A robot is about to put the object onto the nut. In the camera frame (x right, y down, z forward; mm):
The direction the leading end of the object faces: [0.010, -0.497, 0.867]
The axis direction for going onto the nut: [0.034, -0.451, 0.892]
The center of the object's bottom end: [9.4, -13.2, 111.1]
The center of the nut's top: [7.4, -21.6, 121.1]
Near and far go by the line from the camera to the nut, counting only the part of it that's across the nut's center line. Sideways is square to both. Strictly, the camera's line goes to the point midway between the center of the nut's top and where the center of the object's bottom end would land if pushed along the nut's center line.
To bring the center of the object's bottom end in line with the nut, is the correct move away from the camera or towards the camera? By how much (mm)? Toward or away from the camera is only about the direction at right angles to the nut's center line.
Towards, 3.2 mm
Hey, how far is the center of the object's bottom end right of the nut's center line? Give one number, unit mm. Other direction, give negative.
1.9
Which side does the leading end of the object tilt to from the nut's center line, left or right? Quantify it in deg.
Left, 1.0°
